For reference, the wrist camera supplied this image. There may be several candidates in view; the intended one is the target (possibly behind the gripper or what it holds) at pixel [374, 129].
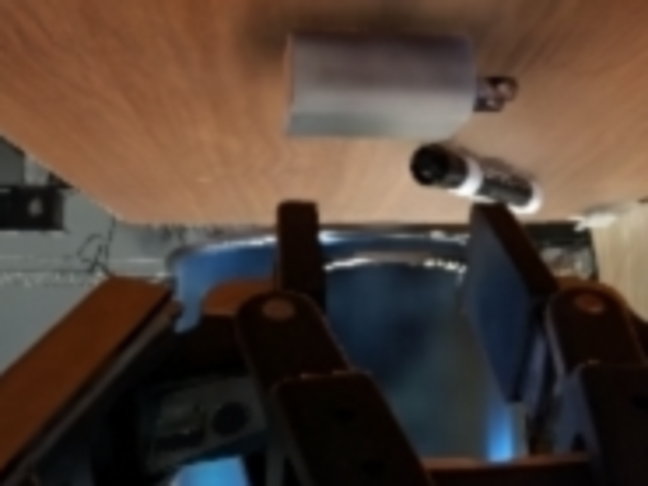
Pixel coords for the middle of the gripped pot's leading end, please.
(350, 259)
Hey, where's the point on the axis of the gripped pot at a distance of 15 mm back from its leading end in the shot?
(351, 316)
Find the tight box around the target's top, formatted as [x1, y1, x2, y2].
[282, 114, 474, 141]
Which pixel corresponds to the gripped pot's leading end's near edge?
(346, 220)
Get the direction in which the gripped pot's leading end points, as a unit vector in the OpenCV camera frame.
[0.00, -0.96, 0.28]
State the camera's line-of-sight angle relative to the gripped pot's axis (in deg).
80°
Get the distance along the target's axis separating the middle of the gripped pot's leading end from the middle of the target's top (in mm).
34.9 mm
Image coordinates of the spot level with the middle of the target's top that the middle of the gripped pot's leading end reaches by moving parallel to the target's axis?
(348, 129)
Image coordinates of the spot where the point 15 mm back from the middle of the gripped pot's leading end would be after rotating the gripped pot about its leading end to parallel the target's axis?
(351, 316)
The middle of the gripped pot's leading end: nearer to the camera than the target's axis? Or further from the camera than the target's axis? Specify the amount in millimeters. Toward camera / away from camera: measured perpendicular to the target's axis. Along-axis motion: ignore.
Unclear from this view: somewhere between 9.0 mm nearer and 9.0 mm further. I'd look again from closer, or from another side.
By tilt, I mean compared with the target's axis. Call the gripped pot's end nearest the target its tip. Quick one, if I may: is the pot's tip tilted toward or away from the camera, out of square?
Away
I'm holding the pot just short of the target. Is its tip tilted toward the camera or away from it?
Away from the camera.
